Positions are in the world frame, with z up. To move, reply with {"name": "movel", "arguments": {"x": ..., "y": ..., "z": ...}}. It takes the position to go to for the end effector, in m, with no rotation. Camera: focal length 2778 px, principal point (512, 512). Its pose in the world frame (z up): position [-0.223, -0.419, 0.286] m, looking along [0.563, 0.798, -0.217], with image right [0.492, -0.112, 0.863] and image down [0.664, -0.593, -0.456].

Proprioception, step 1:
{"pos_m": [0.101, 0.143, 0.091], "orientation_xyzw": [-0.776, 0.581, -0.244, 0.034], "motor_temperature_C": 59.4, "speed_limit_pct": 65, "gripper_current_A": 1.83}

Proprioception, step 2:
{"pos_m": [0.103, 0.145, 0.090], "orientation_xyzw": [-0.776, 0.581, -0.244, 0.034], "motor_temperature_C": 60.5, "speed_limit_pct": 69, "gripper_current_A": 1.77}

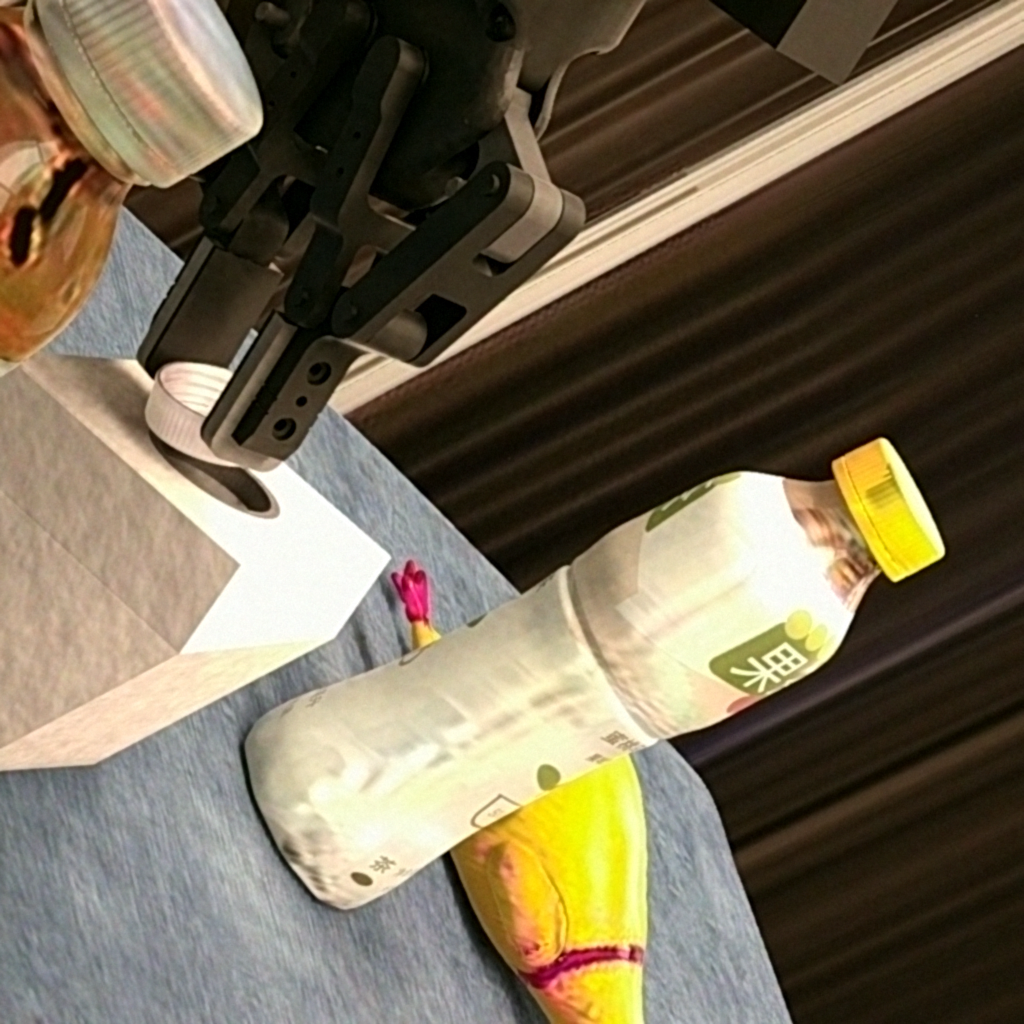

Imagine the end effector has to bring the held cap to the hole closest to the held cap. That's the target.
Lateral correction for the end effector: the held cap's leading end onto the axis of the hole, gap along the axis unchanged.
{"name": "movel", "arguments": {"x": 0.109, "y": 0.143, "z": 0.093}}
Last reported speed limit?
69%
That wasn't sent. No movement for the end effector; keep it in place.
{"name": "movel", "arguments": {"x": 0.103, "y": 0.145, "z": 0.090}}
